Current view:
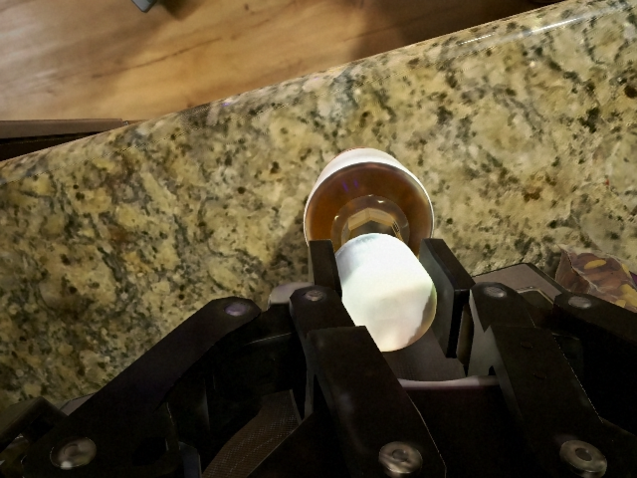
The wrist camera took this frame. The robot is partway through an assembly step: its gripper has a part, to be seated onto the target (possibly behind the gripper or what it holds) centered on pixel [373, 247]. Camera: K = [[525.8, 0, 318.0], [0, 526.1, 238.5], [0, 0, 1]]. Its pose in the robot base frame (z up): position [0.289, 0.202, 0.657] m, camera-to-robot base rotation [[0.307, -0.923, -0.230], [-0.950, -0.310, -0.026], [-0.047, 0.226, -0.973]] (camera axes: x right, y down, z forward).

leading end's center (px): (372, 276)
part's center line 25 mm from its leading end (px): (386, 312)
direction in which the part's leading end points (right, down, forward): [-0.06, -0.34, 0.94]

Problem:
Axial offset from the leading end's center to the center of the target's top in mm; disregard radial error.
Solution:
Hard to tell when looking along the axis: roughly 20 to 42 mm. A look from the side would settle it.
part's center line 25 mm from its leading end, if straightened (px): (377, 303)
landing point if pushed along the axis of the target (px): (367, 248)

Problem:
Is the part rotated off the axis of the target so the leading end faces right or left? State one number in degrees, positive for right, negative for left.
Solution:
-6

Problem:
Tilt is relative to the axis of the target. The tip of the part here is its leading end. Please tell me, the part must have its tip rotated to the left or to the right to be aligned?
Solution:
To the right.

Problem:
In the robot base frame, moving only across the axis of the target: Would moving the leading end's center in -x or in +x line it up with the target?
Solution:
+x

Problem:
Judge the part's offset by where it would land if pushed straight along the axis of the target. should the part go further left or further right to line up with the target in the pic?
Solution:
further right

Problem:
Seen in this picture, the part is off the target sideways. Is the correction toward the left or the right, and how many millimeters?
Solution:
Toward the right, 2.1 mm

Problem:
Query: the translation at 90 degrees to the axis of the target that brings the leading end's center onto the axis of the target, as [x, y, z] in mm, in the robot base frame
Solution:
[1.1, -1.8, 0.0]

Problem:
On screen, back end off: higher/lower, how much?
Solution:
Lower, 7°

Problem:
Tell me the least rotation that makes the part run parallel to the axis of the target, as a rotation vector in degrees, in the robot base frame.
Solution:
[-8, 5, 0]

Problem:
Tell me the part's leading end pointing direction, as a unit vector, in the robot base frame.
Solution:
[0.08, 0.13, -0.99]
